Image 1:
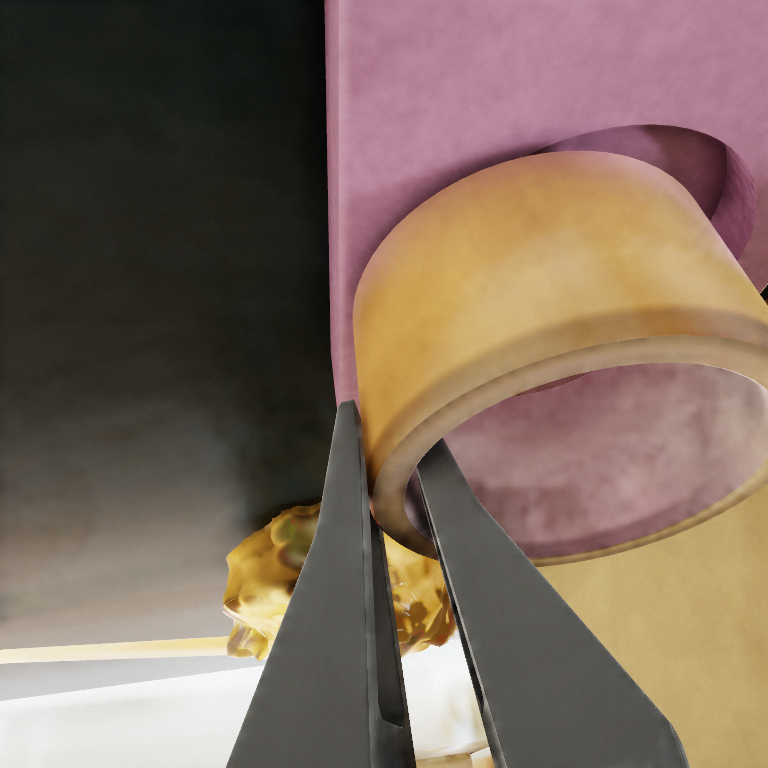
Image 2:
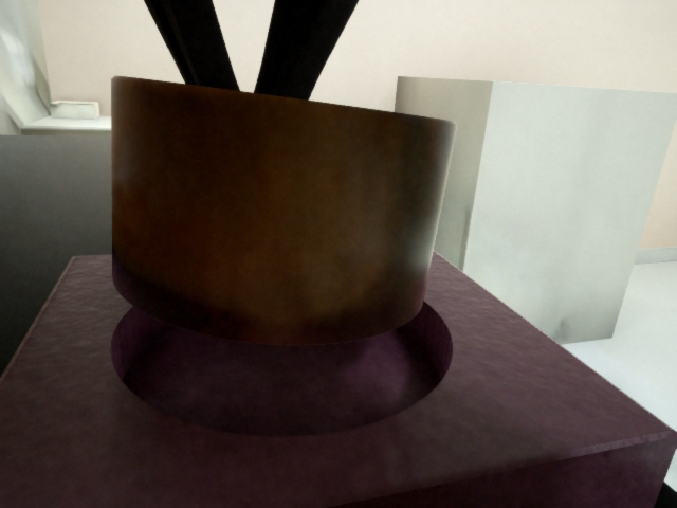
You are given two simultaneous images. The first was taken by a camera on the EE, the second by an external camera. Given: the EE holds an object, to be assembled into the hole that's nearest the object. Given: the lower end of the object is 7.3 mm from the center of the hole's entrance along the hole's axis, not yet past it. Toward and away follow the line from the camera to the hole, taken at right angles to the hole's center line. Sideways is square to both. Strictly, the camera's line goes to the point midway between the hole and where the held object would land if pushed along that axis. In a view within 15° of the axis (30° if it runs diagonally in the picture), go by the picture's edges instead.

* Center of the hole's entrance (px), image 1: [574, 279]
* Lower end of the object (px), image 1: [525, 308]
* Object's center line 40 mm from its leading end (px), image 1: [573, 448]
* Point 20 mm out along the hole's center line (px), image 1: [600, 343]
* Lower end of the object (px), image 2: [275, 275]
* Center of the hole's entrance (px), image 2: [288, 322]
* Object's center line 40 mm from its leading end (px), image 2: [289, 131]
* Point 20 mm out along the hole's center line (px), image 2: [290, 250]
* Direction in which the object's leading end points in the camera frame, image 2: [-0.13, 0.95, 0.28]
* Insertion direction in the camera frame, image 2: [-0.06, 0.94, 0.35]
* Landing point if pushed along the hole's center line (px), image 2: [275, 299]
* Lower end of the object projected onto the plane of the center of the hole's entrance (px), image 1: [518, 286]
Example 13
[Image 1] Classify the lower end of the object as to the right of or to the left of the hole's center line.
Left
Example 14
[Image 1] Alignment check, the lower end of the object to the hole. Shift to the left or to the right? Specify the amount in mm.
Right, 13 mm
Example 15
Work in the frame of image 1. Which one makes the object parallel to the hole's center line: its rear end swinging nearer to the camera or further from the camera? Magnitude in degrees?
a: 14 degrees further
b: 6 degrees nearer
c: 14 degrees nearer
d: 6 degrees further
d
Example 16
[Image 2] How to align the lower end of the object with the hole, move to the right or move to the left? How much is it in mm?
Right, 4 mm
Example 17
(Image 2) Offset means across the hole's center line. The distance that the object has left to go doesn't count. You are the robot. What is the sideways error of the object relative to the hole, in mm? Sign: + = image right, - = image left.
-4 mm
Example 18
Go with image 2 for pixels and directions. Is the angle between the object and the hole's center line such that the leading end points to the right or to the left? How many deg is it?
Left, 4 degrees
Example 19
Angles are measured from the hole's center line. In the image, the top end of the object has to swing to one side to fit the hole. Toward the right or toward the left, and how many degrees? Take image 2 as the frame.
Toward the left, 4°
